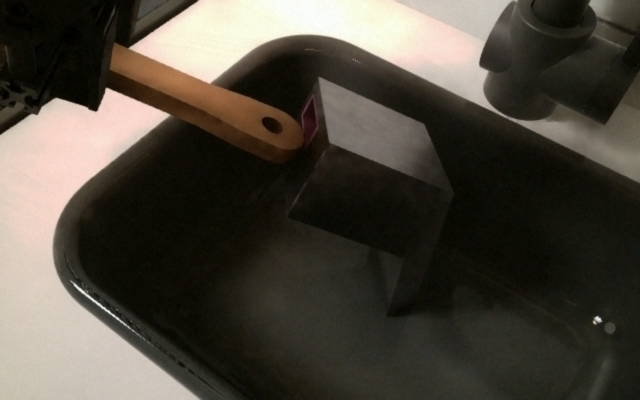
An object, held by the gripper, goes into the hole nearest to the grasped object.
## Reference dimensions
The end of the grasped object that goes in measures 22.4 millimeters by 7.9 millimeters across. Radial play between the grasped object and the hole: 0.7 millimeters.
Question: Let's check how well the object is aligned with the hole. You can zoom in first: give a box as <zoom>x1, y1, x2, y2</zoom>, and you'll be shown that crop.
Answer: <zoom>80, 30, 340, 290</zoom>
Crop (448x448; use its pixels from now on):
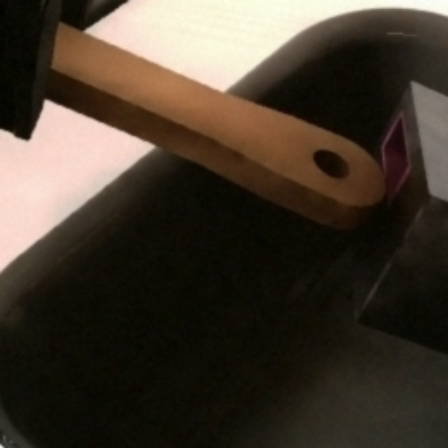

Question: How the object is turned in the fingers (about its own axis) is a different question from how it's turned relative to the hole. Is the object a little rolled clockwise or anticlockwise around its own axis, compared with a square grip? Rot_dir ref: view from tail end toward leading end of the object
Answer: Anticlockwise

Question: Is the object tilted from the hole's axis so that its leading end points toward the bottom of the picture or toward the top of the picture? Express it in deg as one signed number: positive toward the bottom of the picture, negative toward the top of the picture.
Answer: 1.0

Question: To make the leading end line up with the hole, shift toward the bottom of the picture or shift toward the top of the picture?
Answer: Up

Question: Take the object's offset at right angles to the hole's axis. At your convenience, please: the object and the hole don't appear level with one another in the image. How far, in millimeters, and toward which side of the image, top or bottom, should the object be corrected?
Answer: Toward the top, 10 mm

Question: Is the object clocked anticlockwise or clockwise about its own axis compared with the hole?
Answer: Clockwise

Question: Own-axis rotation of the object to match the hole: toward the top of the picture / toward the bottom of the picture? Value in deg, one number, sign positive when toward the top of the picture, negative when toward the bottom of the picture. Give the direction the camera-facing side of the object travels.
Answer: 9.9

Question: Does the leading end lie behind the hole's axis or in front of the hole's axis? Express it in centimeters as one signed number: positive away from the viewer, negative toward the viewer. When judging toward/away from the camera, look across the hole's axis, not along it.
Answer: -0.5

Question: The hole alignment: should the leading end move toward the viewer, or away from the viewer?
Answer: Away

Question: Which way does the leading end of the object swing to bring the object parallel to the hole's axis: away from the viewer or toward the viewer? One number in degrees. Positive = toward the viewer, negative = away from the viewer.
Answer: 0.7
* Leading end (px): [379, 199]
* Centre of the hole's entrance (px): [395, 156]
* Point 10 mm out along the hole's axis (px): [355, 139]
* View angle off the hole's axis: 74.6°
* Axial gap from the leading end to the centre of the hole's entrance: 0.1 cm
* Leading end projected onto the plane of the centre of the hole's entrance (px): [384, 201]
